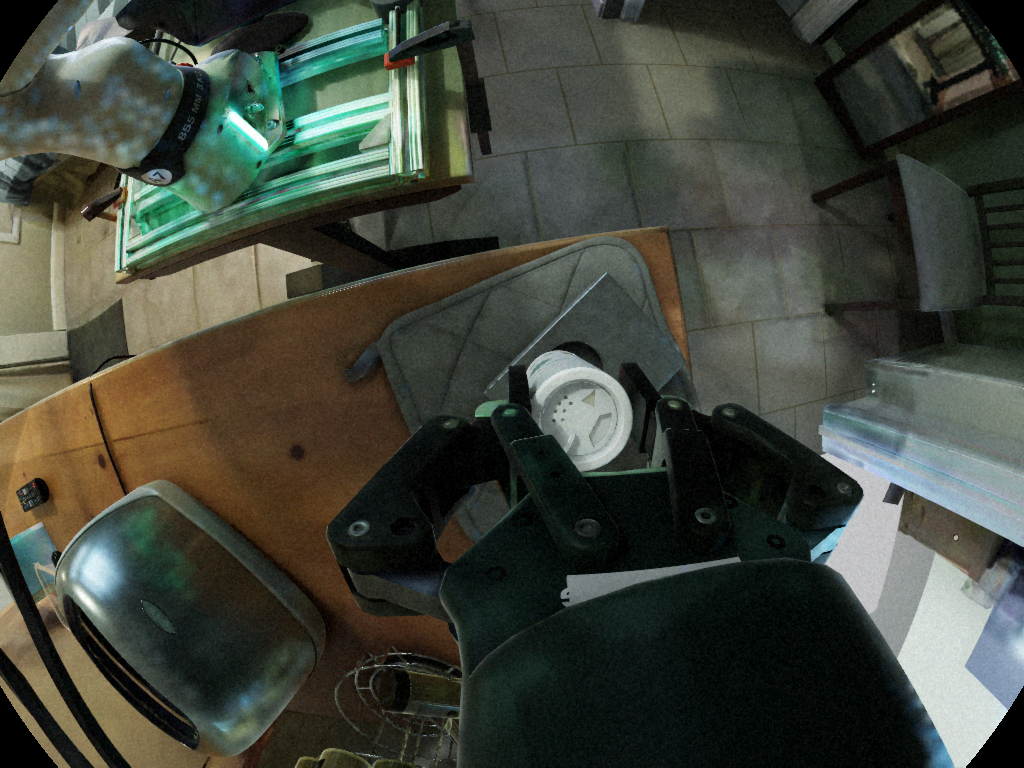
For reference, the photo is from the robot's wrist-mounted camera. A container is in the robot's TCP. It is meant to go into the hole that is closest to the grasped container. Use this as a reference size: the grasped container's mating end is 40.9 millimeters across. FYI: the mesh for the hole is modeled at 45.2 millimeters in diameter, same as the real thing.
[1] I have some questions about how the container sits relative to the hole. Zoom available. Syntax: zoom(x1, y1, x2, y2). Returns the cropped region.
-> zoom(450, 250, 660, 460)
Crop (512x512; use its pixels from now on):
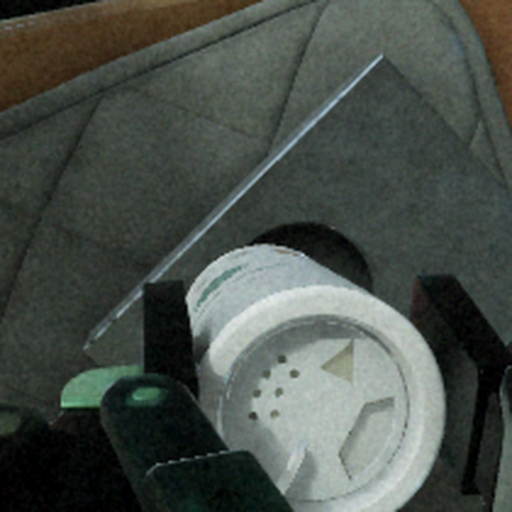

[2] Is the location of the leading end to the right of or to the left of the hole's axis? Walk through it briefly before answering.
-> Leading end at [264, 328], hole at [303, 305]
Gap along the axis ≈ 29.7 mm
Pushed straight in, it lands at [253, 312]
Its miss has a component of 50.3 px to the left
Scale that way ≈ 3.64 px/mm
Offset = 50.3 / 3.64 = 13.8 mm
Answer: left

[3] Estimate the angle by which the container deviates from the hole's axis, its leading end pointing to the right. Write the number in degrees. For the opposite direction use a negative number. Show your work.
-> Leading end at [264, 328]
50 mm back along its center line: [289, 372]
If it were straight, that would be at [289, 367]
The difference has a component of 0.0 px to the left
At about 5.11 px/mm, that's 0.0 / 5.11 = 0.0 mm
Its rear end leans asin(0.0 / 50) = 0° that way
Answer: 0

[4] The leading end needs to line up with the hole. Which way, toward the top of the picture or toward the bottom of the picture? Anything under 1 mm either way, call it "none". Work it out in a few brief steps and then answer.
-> Leading end at [264, 328], hole at [303, 305]
Gap along the axis ≈ 29.7 mm
Pushed straight in, it lands at [253, 312]
Its miss has a component of 7.5 px toward the bottom of the picture
Scale that way ≈ 3.64 px/mm
Offset = 7.5 / 3.64 = 2.1 mm
Answer: up
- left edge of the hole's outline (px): [221, 304]
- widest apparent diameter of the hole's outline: 165 px
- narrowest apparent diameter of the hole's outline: 161 px
